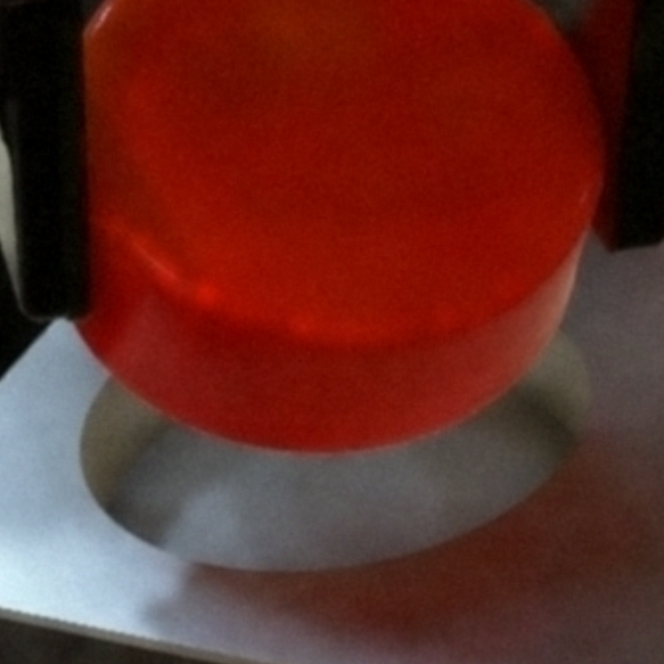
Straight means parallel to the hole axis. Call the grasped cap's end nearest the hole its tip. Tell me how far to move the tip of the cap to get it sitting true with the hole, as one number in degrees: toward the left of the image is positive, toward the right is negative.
-10°
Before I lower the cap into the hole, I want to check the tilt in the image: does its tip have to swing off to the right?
Yes
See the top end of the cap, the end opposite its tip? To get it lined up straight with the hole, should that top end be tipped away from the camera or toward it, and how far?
Away from the camera, 24 degrees.
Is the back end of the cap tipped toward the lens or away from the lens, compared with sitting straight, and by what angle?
Toward the lens, 24°
